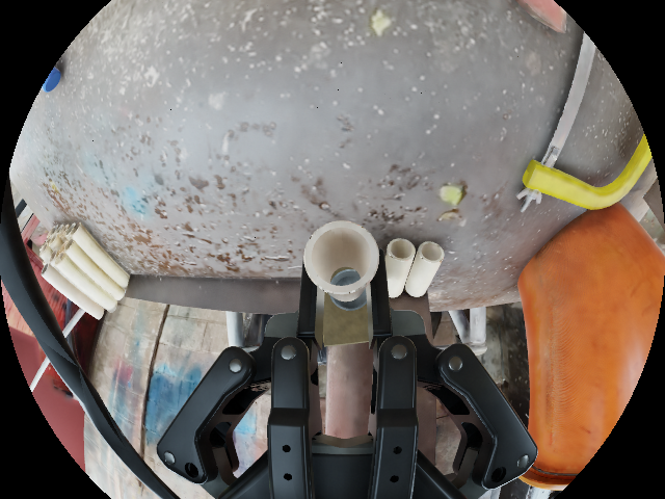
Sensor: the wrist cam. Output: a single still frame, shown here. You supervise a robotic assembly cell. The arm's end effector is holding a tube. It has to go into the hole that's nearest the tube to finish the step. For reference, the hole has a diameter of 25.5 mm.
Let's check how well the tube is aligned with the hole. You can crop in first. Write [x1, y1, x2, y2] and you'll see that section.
[280, 210, 430, 360]
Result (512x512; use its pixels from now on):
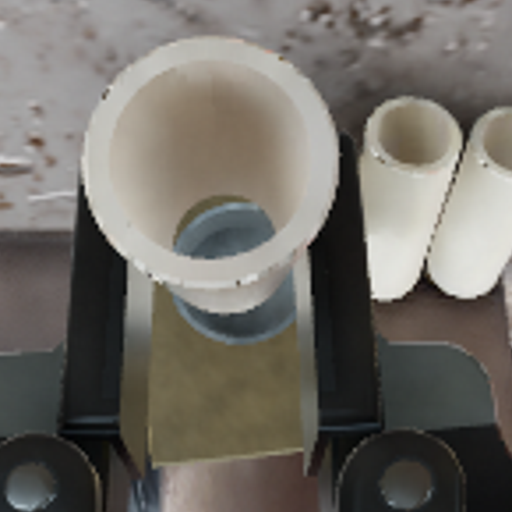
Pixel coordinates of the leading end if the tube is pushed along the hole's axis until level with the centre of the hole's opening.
(228, 275)
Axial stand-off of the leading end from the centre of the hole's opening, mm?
Unclear when looking along the axis: probably 21 to 37 mm. A side view would help.
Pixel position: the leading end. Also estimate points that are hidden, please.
(225, 246)
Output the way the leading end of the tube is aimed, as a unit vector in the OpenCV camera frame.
[0.08, 0.26, 0.96]
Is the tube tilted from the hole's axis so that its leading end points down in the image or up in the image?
up
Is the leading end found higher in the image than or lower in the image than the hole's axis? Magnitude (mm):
lower, 0.5 mm
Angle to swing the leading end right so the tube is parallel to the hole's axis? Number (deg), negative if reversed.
0
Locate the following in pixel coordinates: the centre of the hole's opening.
(240, 272)
